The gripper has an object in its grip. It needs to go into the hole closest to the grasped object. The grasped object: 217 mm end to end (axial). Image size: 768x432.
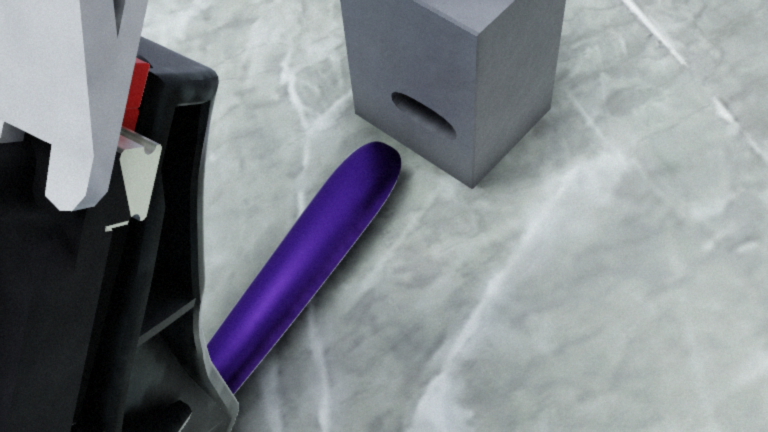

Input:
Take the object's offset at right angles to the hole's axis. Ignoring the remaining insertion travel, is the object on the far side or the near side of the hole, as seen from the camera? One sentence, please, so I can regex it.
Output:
It is on the far side.

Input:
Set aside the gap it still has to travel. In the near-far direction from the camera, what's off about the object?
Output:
It's too far from the camera.

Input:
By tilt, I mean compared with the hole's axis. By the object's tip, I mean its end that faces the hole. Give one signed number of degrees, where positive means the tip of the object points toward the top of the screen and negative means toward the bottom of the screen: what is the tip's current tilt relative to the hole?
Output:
8

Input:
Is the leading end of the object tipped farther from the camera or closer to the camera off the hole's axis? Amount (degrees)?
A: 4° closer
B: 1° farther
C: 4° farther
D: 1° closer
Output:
C

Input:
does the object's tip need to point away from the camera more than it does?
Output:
no

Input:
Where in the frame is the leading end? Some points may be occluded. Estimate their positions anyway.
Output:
[387, 146]

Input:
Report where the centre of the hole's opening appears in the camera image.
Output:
[423, 115]

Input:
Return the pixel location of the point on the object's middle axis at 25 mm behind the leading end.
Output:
[338, 212]

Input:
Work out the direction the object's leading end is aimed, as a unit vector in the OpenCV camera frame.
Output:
[0.53, -0.73, 0.43]

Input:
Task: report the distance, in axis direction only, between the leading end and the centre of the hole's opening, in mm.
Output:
7.3

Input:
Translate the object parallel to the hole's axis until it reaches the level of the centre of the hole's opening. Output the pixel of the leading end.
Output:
[404, 130]

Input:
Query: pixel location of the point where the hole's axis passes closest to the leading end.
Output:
[405, 132]
